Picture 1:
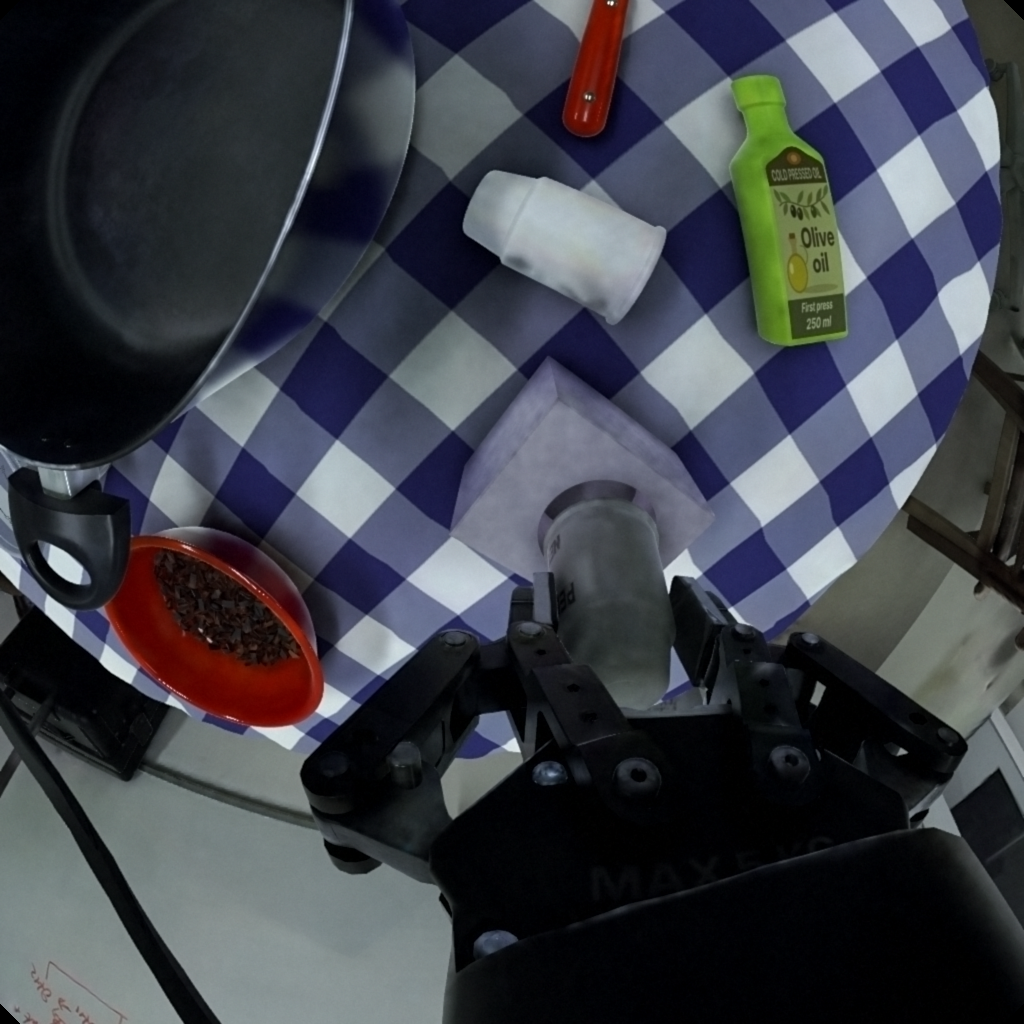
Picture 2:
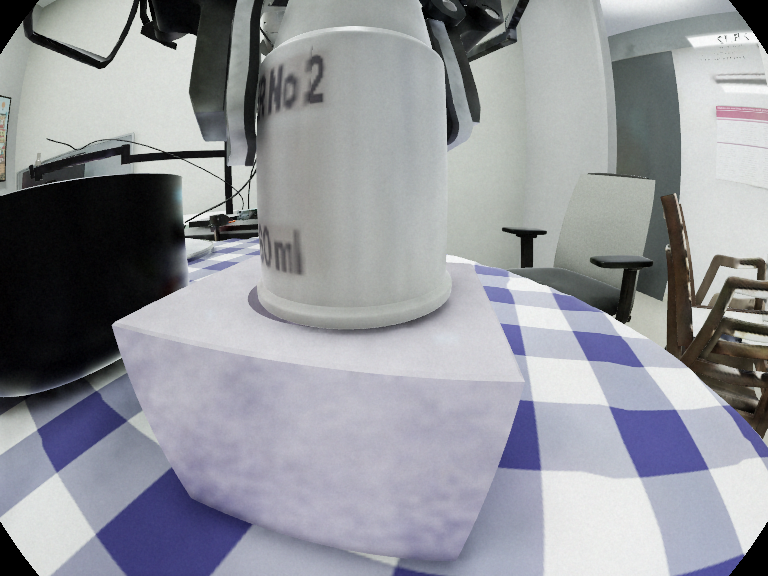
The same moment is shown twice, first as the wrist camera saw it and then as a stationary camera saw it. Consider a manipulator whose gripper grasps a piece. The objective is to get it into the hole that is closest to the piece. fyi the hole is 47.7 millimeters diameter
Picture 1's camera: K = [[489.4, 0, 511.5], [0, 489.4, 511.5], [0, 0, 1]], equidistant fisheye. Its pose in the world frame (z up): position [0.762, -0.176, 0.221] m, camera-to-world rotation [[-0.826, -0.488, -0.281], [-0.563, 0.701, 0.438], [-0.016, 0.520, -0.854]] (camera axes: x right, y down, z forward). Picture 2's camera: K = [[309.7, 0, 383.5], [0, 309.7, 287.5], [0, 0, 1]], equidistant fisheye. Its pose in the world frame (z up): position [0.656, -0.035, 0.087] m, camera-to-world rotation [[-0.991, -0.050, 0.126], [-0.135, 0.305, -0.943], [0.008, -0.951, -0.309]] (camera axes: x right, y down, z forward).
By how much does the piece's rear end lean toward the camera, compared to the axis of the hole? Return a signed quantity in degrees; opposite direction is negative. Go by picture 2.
3

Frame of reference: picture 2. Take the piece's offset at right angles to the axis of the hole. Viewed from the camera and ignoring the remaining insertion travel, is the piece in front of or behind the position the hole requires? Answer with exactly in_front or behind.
in_front

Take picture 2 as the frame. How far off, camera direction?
3 mm too close to the camera.

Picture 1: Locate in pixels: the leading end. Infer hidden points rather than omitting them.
(601, 545)

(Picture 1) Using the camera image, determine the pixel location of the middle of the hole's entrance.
(598, 533)

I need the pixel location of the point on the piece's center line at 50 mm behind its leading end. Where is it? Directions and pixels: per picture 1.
(615, 642)

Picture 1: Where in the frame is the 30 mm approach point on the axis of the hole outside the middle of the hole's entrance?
(609, 582)

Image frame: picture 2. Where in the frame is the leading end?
(354, 283)

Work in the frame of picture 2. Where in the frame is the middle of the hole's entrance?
(343, 287)

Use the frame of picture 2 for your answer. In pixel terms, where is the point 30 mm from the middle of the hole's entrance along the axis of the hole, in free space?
(341, 164)

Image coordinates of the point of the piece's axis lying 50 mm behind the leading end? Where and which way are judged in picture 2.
(352, 68)

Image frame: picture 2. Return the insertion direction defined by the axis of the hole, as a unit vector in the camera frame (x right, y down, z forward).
[-0.01, 0.95, 0.31]

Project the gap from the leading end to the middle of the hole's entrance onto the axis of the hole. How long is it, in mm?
2 mm

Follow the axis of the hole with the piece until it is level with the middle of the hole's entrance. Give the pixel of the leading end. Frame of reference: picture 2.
(354, 291)

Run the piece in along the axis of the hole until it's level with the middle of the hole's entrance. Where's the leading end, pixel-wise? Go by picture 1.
(600, 542)

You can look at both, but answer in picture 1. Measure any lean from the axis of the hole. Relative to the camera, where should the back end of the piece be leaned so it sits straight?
Toward the camera
